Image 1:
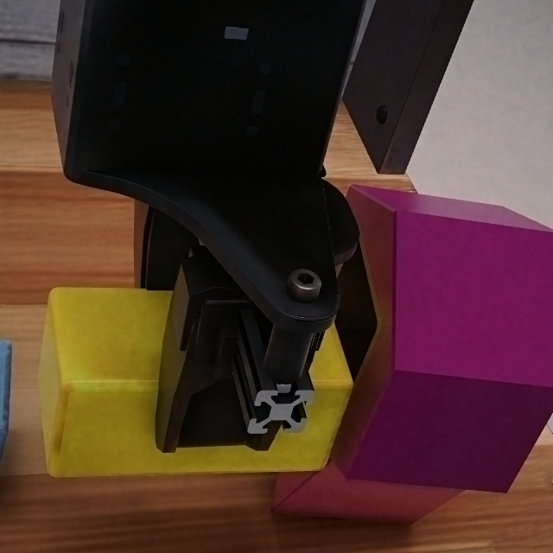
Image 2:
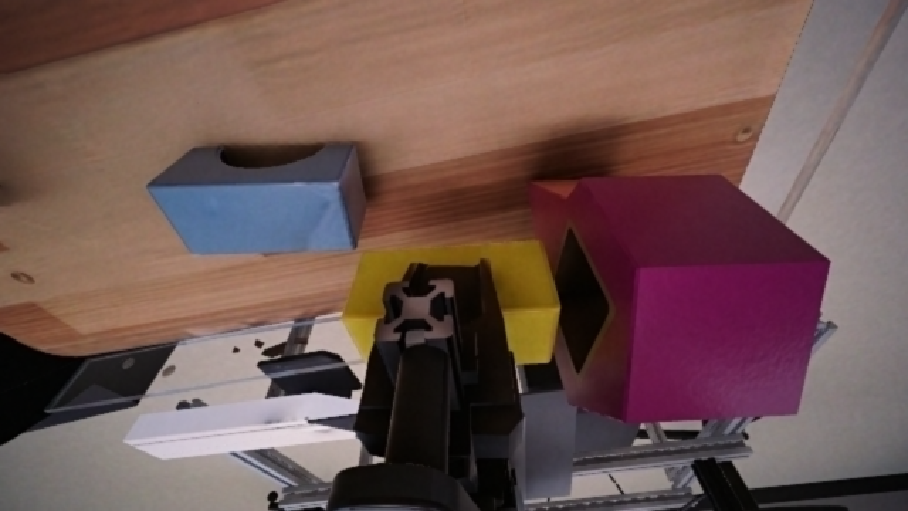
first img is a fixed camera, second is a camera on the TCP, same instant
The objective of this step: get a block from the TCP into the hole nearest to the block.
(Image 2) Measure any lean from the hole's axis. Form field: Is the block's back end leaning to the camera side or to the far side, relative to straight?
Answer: The back end leans 6° to the far side.
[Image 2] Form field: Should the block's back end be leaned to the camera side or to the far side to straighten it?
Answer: The back end should be leaned 6° to the camera side.
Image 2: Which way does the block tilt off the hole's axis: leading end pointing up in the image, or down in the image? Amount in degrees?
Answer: Up, 1°
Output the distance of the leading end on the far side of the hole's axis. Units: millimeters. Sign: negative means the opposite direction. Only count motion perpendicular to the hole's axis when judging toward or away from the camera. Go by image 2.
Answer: 12.4
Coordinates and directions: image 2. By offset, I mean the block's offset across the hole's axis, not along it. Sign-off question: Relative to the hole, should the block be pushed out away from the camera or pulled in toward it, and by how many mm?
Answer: In toward the camera, 12.4 mm
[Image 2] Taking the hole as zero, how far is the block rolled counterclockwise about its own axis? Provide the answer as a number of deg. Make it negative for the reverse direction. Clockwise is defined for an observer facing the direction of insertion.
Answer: 0
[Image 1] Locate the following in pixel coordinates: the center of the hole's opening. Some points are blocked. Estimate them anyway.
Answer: x=346, y=326
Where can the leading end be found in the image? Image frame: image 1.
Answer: x=326, y=380
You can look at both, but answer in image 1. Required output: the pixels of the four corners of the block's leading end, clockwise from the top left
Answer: x=326, y=287, x=357, y=384, x=325, y=473, x=298, y=376
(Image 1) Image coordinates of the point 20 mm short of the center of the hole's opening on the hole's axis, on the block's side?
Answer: x=258, y=315
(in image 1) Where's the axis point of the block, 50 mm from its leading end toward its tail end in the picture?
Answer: x=98, y=381
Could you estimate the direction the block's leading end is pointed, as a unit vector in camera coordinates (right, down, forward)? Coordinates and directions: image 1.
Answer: [0.96, 0.01, 0.28]
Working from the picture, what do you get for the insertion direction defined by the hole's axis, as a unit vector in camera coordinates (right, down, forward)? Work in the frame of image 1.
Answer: [0.96, 0.12, 0.25]
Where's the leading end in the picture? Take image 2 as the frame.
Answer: x=547, y=300
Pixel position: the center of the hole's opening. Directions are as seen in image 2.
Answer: x=573, y=300
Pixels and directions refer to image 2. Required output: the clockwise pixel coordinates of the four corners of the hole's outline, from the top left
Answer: x=569, y=224, x=610, y=308, x=577, y=376, x=549, y=294
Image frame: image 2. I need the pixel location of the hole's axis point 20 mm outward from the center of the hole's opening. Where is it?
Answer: x=503, y=302
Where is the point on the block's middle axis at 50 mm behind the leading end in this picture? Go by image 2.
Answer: x=394, y=308
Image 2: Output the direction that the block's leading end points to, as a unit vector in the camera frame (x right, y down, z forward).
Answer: [1.00, -0.06, -0.08]
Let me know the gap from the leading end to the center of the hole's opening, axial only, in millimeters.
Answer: 3.7 mm
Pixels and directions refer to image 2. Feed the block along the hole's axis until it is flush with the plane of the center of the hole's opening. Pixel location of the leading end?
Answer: x=559, y=300
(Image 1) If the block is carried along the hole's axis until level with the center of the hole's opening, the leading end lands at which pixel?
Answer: x=342, y=382
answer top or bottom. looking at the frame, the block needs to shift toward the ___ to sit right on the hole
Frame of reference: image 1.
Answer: top
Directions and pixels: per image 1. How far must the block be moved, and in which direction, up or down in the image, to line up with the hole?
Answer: 12.3 mm up
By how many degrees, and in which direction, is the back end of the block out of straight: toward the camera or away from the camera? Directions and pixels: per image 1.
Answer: 2°, toward the camera
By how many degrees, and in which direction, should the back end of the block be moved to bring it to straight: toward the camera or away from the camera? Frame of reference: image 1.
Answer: 2°, away from the camera
